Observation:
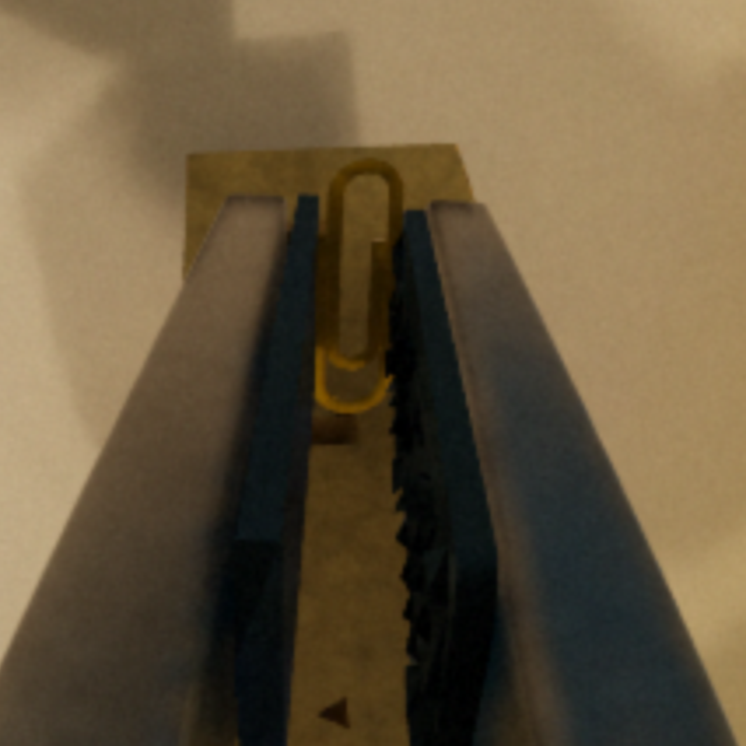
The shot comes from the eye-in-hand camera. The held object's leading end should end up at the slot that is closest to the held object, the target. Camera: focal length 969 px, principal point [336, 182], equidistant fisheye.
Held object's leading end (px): [350, 412]
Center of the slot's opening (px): [308, 432]
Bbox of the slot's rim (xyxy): [256, 415, 359, 448]
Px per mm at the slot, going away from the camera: 7.6
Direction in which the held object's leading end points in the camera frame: [-0.02, 0.88, 0.47]
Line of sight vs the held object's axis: 48°
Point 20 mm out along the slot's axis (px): [309, 303]
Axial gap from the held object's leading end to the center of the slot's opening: 3 mm
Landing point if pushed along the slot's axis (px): [349, 427]
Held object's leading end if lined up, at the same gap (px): [308, 416]
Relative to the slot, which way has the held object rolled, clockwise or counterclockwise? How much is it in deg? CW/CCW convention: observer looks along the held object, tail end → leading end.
2° counterclockwise
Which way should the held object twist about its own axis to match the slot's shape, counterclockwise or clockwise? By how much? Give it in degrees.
2° clockwise
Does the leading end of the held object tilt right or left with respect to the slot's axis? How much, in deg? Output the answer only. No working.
1° right
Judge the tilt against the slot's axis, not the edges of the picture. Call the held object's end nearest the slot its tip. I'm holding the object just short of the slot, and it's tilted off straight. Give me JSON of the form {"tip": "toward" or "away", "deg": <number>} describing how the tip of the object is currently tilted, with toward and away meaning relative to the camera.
{"tip": "toward", "deg": 11}
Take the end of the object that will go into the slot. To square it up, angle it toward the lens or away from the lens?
Away from the lens
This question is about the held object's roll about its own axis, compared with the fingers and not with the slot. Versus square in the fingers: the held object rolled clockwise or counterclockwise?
Counterclockwise
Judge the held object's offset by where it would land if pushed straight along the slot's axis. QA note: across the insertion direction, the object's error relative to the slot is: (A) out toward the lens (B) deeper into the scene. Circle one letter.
B
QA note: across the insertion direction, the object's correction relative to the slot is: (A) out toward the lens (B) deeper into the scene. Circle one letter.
A
